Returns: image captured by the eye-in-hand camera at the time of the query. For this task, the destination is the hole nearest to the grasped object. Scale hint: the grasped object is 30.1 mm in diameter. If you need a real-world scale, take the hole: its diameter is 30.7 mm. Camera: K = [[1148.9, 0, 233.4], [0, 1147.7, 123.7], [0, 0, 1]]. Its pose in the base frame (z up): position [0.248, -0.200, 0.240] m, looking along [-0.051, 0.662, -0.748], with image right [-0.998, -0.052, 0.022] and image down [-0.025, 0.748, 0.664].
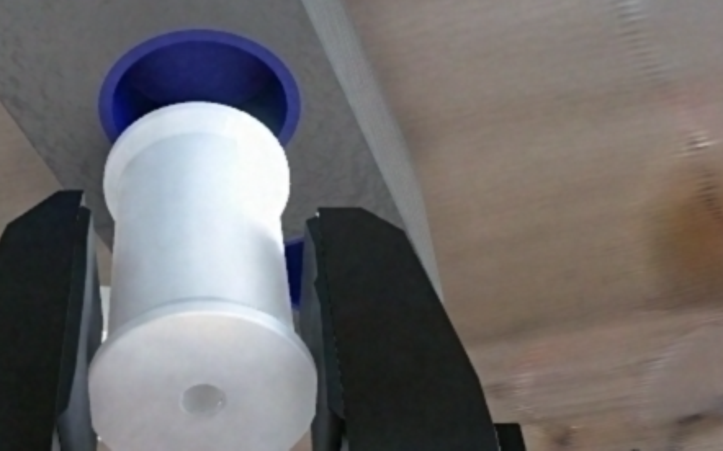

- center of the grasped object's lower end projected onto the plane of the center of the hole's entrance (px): x=197, y=108
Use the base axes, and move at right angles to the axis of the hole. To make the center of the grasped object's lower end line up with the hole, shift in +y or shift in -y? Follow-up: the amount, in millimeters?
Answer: +y, 0.5 mm
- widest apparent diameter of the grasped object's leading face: 184 px
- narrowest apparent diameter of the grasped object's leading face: 150 px
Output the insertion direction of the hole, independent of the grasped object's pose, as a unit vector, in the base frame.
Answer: [0.00, 0.00, -1.00]
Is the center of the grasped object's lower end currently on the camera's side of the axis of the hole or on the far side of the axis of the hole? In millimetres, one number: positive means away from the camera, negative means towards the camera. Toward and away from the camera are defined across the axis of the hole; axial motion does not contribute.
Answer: -0.5
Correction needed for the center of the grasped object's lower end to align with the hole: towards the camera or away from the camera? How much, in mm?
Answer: away, 0.5 mm
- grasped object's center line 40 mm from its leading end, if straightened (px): x=196, y=383
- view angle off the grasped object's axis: 35 deg
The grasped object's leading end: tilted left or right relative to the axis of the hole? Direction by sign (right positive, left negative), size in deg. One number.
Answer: -1
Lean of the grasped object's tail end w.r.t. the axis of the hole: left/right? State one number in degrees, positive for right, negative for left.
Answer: 1
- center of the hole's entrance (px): x=199, y=110
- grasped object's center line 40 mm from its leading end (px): x=201, y=351
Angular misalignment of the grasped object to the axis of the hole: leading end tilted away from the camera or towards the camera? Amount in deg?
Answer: away, 9 deg
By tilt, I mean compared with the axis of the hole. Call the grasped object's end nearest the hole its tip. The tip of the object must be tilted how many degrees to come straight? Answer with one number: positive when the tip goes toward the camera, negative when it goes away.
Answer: +9°
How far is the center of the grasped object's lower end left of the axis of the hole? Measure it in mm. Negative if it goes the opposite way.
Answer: 0.5
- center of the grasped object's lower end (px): x=196, y=179
